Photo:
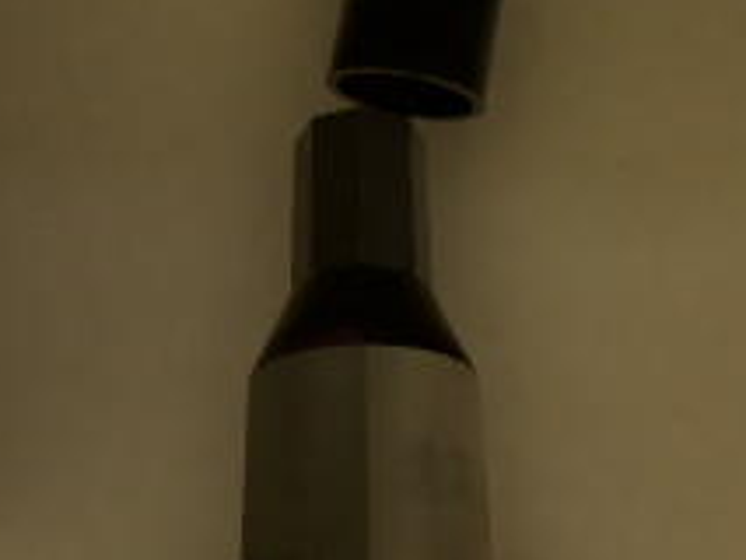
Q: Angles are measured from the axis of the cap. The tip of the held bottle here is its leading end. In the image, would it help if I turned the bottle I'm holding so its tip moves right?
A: Yes
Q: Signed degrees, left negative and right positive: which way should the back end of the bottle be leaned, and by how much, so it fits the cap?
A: -10°
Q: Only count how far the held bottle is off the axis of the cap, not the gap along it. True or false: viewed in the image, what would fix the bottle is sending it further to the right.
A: True
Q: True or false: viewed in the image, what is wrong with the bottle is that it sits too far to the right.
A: False
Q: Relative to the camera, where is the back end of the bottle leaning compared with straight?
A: Toward the camera
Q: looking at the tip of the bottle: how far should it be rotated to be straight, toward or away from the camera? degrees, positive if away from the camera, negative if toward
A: -19°
